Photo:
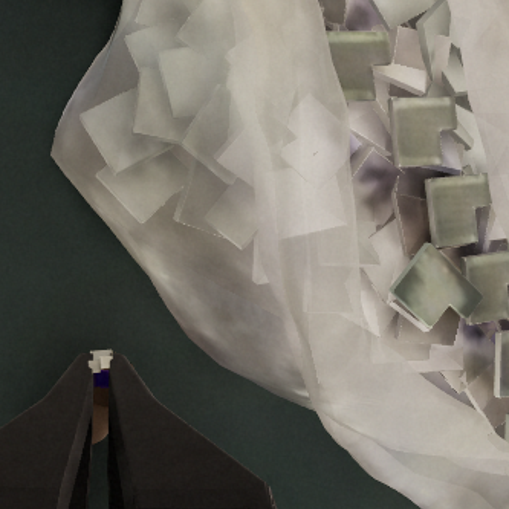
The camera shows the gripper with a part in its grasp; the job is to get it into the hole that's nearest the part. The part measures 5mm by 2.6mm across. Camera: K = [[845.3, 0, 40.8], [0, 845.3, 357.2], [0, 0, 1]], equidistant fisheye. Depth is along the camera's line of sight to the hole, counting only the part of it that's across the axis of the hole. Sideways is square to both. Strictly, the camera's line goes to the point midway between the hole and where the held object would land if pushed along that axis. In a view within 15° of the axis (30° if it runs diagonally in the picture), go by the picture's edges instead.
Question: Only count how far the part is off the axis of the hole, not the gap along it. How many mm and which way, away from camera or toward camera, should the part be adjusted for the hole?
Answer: 1.4 mm toward the camera.
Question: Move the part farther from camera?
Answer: No
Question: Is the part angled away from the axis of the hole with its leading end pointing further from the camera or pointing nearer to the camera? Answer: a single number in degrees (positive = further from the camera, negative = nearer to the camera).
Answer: 27.9
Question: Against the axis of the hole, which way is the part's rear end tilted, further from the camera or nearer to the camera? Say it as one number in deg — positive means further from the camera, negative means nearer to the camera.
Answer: -27.9
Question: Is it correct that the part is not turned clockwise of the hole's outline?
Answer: Yes
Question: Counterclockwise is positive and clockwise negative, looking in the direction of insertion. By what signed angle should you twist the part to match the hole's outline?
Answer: -7.4°
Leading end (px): (101, 355)
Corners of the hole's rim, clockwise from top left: (96, 371), (120, 372), (121, 386), (96, 385)
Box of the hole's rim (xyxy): [96, 371, 121, 386]
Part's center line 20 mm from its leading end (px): (100, 365)
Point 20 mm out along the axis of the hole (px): (125, 348)
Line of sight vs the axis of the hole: 21.5°
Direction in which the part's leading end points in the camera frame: [0.08, -0.10, 0.99]
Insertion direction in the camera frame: [-0.10, 0.34, 0.93]
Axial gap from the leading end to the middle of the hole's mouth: 7.2 mm
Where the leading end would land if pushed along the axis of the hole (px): (96, 366)
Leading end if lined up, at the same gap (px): (114, 369)
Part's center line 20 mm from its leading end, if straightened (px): (118, 322)
